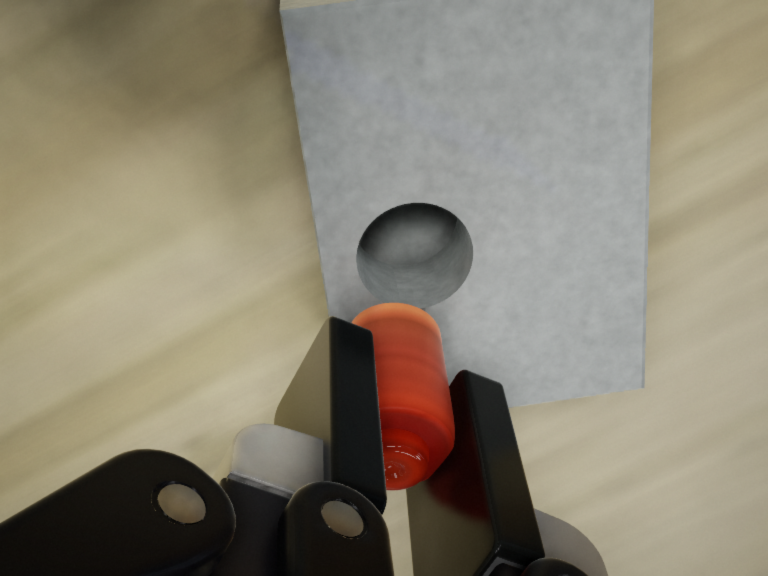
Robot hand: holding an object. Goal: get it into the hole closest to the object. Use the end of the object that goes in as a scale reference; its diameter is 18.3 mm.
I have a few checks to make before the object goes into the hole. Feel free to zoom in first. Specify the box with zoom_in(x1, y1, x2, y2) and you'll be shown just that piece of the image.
zoom_in(260, 130, 660, 530)
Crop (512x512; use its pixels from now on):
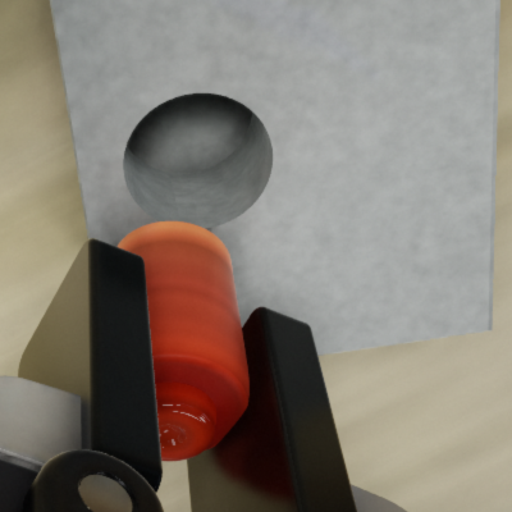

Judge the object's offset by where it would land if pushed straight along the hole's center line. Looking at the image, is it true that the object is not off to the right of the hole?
Yes

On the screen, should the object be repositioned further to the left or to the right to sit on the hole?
It should be repositioned further to the right.

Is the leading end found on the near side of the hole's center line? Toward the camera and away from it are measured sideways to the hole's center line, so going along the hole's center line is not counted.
no

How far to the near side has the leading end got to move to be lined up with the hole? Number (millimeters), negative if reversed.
12.4

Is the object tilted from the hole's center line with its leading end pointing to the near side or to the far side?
near side

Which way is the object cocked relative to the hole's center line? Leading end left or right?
right

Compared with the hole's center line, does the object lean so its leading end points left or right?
right
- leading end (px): (171, 263)
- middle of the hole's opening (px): (198, 163)
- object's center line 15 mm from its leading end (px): (170, 349)
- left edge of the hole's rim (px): (124, 179)
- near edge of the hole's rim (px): (183, 95)
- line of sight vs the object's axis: 43.8°
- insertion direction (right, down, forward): [-0.09, -0.46, 0.88]
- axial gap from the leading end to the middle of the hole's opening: 2.2 mm
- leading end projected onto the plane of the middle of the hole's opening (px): (169, 255)
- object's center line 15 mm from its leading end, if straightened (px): (183, 327)
